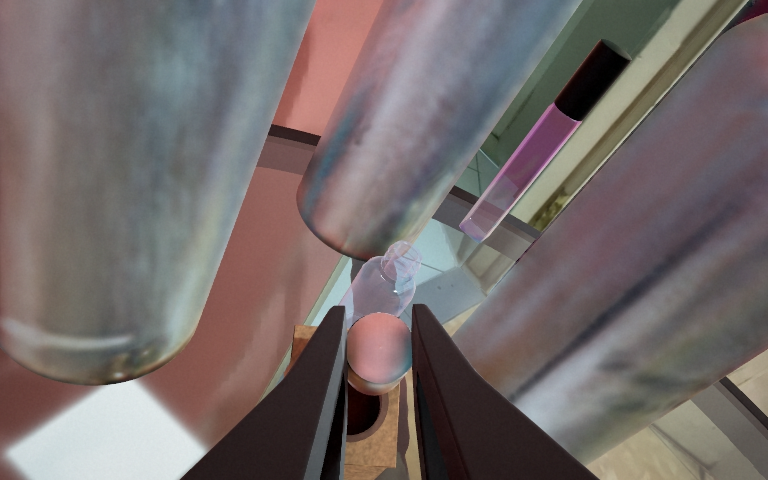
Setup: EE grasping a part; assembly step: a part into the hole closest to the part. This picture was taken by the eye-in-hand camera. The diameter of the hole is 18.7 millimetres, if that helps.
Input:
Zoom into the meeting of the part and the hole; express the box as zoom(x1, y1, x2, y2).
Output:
zoom(270, 250, 500, 480)
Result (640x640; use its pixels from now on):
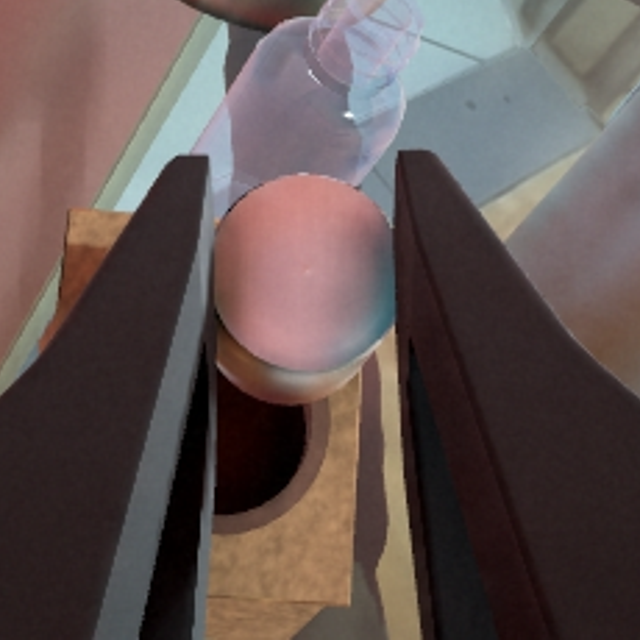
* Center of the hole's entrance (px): (222, 420)
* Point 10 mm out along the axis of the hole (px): (222, 411)
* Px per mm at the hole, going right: 9.6
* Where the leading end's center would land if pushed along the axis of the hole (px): (282, 340)
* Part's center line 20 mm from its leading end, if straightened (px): (298, 280)
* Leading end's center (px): (289, 315)
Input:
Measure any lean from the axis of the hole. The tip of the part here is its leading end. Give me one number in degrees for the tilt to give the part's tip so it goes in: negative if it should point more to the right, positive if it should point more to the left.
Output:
-1.6°
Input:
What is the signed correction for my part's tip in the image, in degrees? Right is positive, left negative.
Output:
1.6°
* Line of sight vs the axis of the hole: 4.6°
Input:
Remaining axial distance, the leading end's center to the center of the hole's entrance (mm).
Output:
Can't tell exactly from nearly end-on: roughly 3 to 20 mm. A side view would help.
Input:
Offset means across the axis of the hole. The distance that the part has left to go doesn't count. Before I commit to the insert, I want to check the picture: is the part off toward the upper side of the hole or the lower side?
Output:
It's off toward the upper side in the picture.
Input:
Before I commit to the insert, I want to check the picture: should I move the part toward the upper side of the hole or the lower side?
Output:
Move it toward the lower side in the picture.
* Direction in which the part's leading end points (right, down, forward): [-0.08, 0.38, 0.92]
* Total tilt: 2.1°
